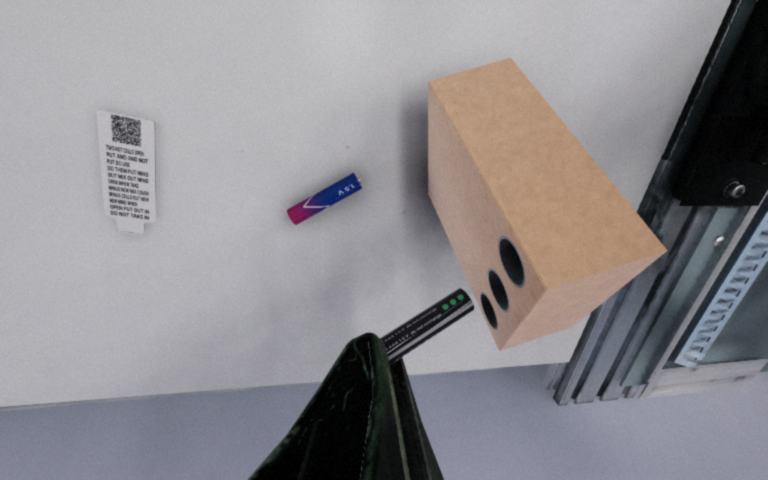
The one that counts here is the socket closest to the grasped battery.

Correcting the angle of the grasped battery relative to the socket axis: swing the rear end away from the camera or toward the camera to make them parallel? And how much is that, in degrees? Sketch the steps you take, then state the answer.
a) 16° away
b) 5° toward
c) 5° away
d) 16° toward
If it were straight, the grasped battery would be seen about 78° from end-on
It's seen about 73° from end-on
Its rear end leans 78 - 73 = 5° toward the camera, so its leading end points away from the camera
Final answer: c
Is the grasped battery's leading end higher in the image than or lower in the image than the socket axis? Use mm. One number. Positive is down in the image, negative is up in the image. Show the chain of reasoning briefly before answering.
Leading end at (466, 298), socket at (498, 290)
Gap along the axis ≈ 12.8 mm
Pushed straight in, it lands at (497, 288)
Its miss has a component of 1.8 px up in the image
Scale that way ≈ 2.6 px/mm
Offset = 1.8 / 2.6 = 0.7 mm
Final answer: -0.7
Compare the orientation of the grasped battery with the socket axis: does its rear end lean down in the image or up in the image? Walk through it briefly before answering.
Leading end at (466, 298)
30 mm back along its center line: (402, 339)
If it were straight, that would be at (394, 321)
The difference has a component of 19.8 px down in the image
At about 2.68 px/mm, that's 19.8 / 2.68 = 7.4 mm
Its rear end leans asin(7.4 / 30) = 14° that way, so its leading end points up in the image
Final answer: Down
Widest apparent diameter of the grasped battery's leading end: 27 px
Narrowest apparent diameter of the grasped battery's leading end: 8 px
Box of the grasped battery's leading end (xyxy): [458, 287, 475, 309]
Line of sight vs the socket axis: 73°
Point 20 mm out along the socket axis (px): (450, 305)
